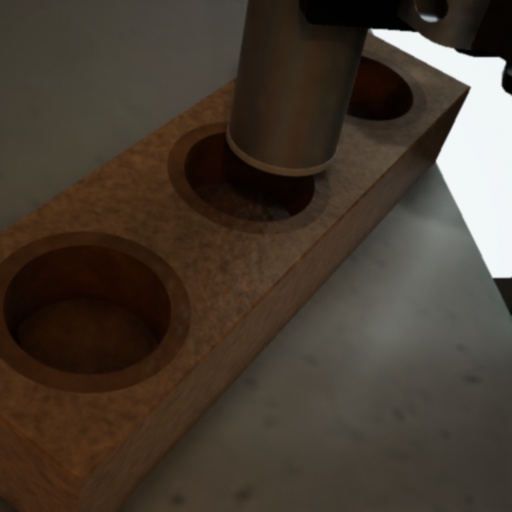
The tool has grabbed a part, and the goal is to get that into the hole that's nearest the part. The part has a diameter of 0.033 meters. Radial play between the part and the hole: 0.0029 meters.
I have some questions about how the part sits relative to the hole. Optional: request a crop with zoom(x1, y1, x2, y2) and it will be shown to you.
zoom(90, 0, 400, 310)
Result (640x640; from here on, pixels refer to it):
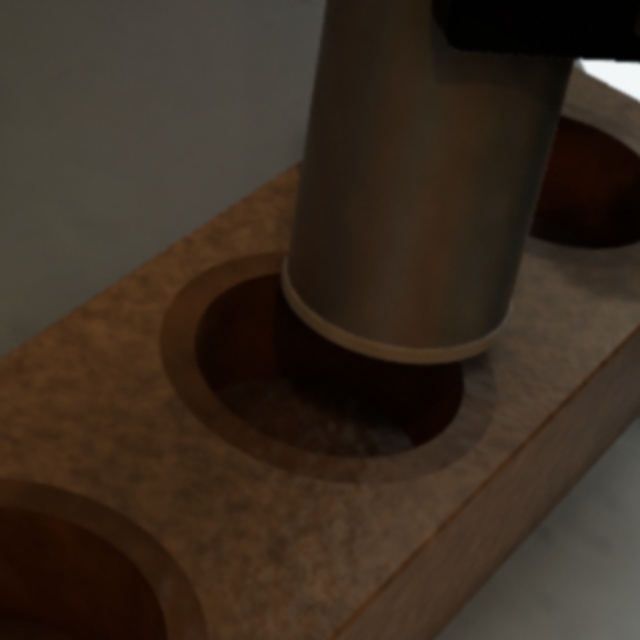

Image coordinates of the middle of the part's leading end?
(395,295)

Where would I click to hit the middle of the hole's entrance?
(330,360)

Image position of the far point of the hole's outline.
(354,279)

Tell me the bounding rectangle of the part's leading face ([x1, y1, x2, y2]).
[281, 231, 509, 365]

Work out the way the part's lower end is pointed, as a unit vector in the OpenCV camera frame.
[-0.15, 0.73, 0.66]

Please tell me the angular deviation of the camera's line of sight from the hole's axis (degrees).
50

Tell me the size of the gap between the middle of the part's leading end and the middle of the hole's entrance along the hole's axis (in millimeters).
7

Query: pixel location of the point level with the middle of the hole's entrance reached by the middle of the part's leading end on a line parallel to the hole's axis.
(384,332)

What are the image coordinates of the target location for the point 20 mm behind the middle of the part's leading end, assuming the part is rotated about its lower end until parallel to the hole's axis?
(429,179)

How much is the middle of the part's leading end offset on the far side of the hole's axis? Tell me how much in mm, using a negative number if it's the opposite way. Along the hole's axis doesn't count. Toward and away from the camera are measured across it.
9

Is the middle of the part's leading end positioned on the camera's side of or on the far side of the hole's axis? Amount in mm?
9 mm to the far side

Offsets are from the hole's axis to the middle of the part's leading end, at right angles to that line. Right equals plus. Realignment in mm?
-6 mm

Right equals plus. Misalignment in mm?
6 mm

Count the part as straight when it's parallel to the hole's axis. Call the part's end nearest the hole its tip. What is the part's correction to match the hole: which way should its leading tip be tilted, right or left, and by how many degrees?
Left, 4 degrees

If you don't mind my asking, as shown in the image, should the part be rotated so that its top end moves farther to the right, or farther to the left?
Its top end should move 4° farther to the right.

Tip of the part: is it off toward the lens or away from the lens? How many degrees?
Toward the lens, 4°

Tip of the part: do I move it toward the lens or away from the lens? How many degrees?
Away from the lens, 4°
